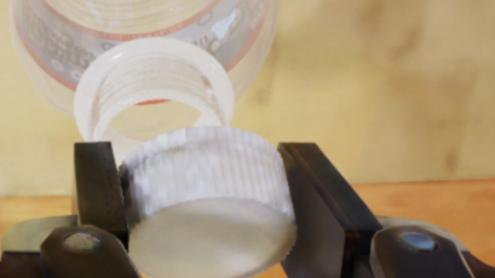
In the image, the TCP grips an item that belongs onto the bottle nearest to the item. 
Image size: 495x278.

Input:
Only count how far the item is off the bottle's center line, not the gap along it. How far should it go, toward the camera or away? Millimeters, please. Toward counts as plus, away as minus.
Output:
+2.1 mm

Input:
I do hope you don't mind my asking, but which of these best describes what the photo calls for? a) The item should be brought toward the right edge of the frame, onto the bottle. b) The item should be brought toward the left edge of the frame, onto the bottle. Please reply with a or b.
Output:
b

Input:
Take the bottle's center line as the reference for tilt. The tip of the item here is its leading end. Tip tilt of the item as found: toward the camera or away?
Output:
As found, the tip is tilted 16° toward the camera.

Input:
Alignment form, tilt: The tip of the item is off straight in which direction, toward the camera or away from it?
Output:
The tip is off straight by 16° toward the camera.
